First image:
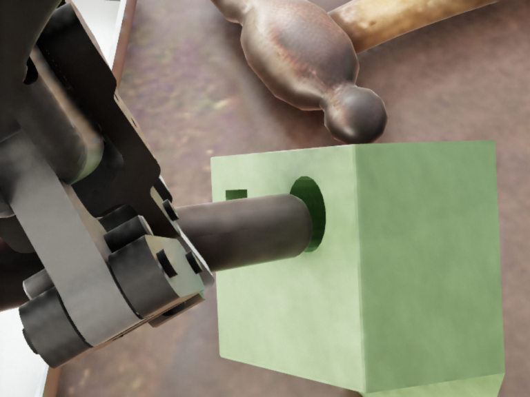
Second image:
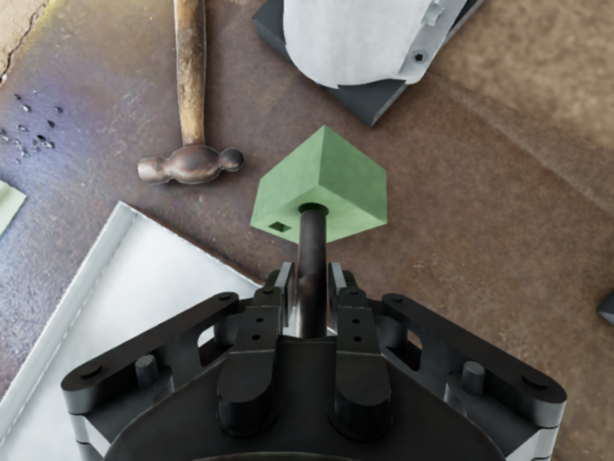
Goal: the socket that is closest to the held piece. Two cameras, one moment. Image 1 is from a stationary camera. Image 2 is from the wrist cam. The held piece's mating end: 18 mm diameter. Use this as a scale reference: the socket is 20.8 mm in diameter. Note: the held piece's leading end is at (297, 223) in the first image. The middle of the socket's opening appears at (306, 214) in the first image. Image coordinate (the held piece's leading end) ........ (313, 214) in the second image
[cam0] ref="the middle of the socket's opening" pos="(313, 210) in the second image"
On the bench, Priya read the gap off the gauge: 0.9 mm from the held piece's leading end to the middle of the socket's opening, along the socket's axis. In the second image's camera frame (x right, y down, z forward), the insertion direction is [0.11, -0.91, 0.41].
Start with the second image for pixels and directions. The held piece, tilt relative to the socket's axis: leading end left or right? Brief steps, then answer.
Leading end at (313, 214)
50 mm back along its center line: (311, 288)
If it were straight, that would be at (304, 287)
The difference has a component of 6.8 px right
At about 1.65 px/mm, that's 6.8 / 1.65 = 4.1 mm
Its tail end leans asin(4.1 / 50) = 5° that way, so its leading end points left
Final answer: left

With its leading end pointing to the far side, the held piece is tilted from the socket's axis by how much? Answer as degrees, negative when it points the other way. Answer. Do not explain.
-1

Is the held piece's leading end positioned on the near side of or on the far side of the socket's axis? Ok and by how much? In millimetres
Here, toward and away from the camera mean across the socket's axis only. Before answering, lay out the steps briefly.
The second image: leading end at (313, 214), socket at (313, 210)
The first image: leading end at (297, 223), socket at (306, 214)
Let g be the gap along the axis, d the offset away from the second image's camera, and s the offset to the right in the second image
s ≈ 0.1 mm
In the second image it looks 2.8 mm out along the axis: 0.88 g + 0.48 d = 2.8
In the first image it looks 2.5 mm across the axis (down is positive): 0.57 d + 0.82 s = 2.5
Solving: g = 0.9 mm, d = 4.2 mm
Final answer: far side, 4.2 mm
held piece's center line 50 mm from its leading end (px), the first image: (131, 249)
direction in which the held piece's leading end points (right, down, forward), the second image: [0.03, -0.92, 0.40]
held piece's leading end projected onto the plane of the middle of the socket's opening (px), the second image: (313, 213)
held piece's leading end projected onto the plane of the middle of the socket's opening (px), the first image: (300, 223)

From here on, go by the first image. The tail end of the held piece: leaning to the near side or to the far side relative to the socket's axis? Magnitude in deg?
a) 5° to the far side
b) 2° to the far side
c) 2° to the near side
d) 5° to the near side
c
